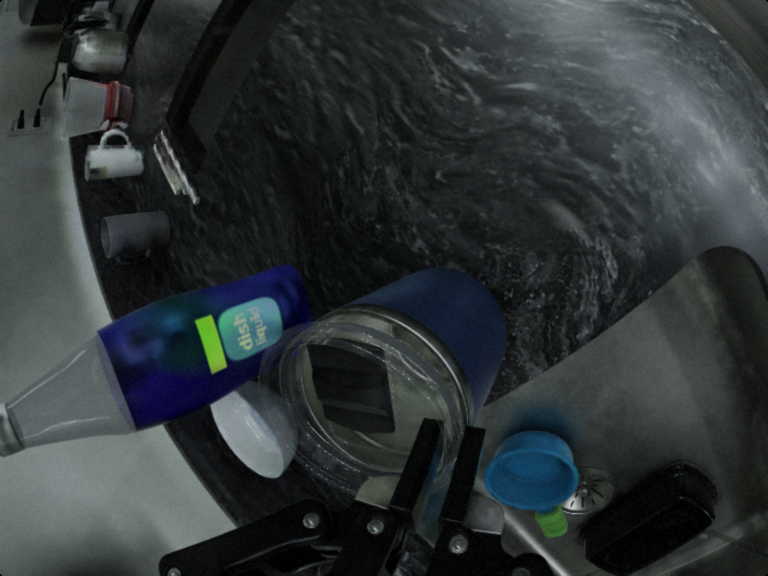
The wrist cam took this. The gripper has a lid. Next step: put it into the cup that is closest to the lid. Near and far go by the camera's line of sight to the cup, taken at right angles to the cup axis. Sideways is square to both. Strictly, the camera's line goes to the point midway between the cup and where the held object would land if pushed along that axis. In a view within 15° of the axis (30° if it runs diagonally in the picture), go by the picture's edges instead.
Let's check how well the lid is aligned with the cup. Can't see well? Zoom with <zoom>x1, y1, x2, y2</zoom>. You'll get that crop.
<zoom>190, 230, 520, 560</zoom>
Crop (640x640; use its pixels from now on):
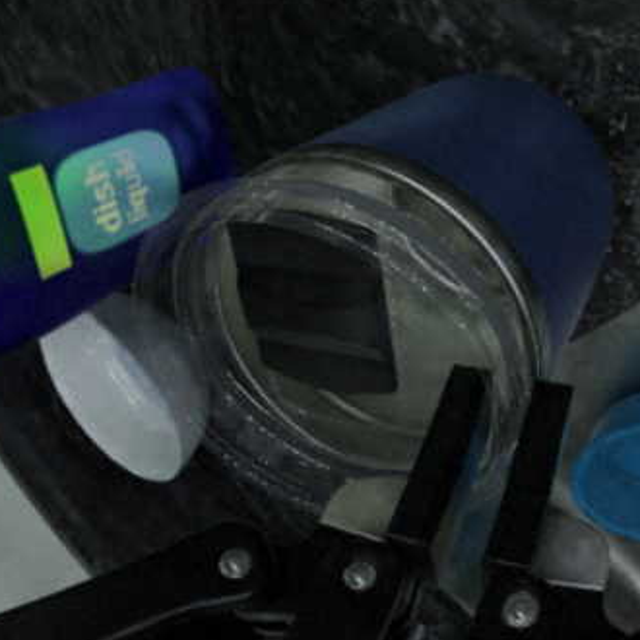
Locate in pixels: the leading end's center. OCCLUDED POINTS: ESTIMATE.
(339, 341)
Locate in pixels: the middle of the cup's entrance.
(350, 338)
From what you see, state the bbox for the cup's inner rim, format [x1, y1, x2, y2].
[213, 167, 525, 474]
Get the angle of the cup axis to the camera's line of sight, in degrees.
46
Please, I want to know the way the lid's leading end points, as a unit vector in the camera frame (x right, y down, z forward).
[0.38, -0.32, 0.87]
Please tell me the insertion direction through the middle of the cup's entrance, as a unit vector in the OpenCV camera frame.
[0.48, -0.23, 0.85]
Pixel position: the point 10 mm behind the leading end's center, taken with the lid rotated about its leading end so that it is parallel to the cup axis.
(314, 365)
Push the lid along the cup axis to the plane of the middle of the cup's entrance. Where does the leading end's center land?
(355, 326)
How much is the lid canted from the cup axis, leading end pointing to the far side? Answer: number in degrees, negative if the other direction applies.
0
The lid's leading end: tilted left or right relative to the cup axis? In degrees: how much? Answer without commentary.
8° left
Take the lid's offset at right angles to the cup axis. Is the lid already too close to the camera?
Yes
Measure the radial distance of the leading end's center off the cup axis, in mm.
4
